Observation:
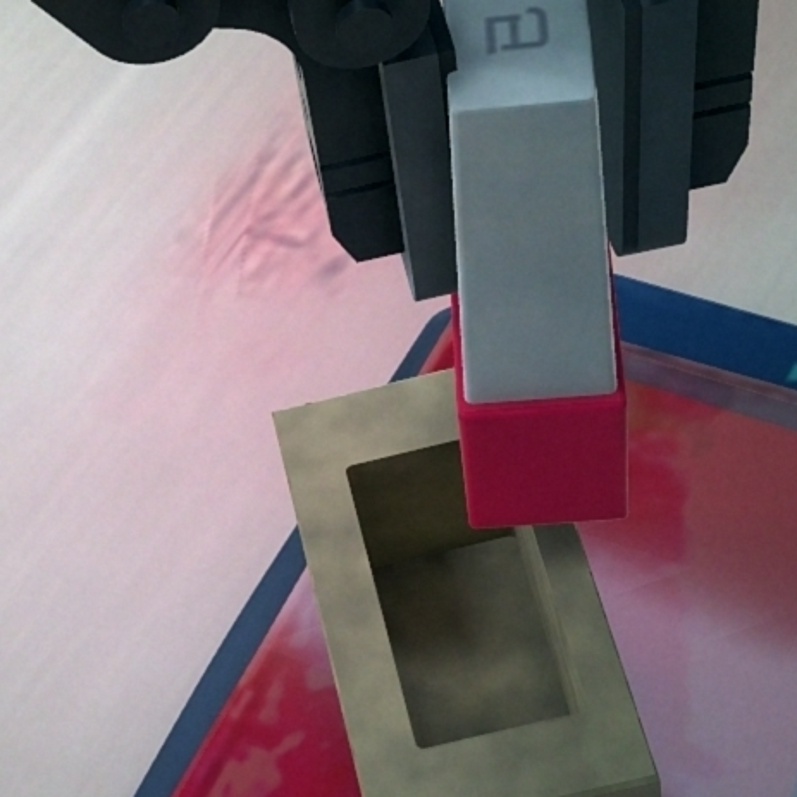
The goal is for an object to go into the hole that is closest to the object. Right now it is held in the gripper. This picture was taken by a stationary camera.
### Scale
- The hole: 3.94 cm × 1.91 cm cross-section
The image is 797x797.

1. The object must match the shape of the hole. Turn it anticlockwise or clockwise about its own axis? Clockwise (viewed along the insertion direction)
Anticlockwise
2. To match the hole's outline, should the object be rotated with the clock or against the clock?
against
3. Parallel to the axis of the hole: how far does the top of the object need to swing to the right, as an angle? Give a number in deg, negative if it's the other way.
-1
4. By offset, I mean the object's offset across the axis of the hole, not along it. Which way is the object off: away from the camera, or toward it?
away
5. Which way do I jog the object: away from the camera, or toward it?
toward
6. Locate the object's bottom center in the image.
(538, 390)
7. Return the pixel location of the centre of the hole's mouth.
(461, 582)
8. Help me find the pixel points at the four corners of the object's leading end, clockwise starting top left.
(455, 271), (601, 259), (629, 521), (469, 531)
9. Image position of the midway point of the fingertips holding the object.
(523, 163)
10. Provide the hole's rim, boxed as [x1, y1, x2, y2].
[344, 429, 589, 750]
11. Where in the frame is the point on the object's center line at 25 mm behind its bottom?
(529, 248)
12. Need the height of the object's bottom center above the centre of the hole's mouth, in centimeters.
1.0
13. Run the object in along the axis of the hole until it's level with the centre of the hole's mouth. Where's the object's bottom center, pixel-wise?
(543, 441)
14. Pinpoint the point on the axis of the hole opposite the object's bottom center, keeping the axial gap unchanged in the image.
(453, 534)
